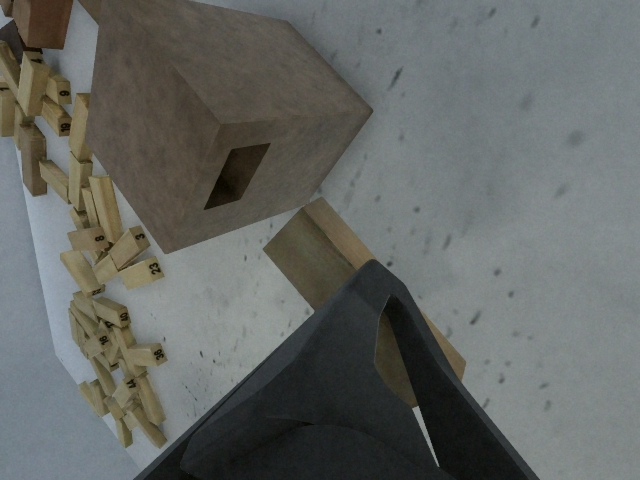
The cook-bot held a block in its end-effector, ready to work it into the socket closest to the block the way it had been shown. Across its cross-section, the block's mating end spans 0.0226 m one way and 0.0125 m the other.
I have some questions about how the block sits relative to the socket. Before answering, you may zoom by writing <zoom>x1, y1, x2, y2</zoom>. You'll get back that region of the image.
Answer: <zoom>110, 90, 500, 480</zoom>
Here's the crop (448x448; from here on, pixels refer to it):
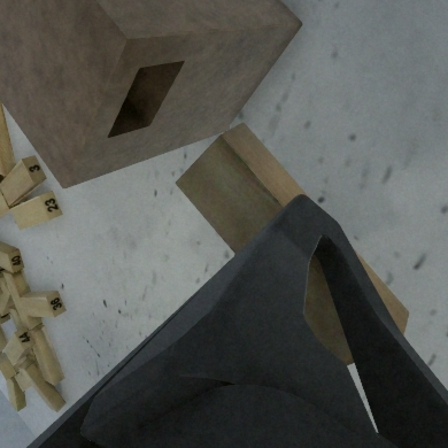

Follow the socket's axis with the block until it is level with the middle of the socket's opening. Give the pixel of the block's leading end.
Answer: [172, 109]

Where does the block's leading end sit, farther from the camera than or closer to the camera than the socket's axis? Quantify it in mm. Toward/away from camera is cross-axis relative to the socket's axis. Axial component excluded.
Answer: 14.2 mm farther

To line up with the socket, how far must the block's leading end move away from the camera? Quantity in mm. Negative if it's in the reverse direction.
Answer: -14.2

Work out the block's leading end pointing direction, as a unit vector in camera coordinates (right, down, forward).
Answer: [-0.65, -0.76, 0.05]

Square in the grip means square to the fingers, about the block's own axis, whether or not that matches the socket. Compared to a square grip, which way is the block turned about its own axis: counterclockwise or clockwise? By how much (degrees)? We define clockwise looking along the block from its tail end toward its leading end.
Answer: 5.7 deg counterclockwise

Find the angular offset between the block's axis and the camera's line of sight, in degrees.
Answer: 82.3

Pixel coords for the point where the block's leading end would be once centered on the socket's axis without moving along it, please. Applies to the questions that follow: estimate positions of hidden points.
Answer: [184, 149]

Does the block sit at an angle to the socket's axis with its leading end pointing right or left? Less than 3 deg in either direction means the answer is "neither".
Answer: neither

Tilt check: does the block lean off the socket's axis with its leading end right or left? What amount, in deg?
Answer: 1.5 deg left

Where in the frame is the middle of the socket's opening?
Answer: [145, 100]

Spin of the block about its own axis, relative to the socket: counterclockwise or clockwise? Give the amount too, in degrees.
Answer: 5.5 deg clockwise

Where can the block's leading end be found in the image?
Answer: [208, 152]

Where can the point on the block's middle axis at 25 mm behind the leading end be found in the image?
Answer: [268, 222]

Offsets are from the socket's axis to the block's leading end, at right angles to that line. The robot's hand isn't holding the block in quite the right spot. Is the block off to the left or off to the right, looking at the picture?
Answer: It's off to the right.

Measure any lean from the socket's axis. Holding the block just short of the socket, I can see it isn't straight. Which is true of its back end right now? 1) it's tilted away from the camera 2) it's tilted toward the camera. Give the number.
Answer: 1

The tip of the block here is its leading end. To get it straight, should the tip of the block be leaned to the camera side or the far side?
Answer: Lean it 9.2° to the far side.

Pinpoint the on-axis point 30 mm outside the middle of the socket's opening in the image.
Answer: [219, 192]

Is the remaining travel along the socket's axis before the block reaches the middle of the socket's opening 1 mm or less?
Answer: no

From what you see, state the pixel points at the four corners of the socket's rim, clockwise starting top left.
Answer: [139, 67], [185, 60], [149, 126], [106, 138]

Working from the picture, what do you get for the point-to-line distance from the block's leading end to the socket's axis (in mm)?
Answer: 14.8
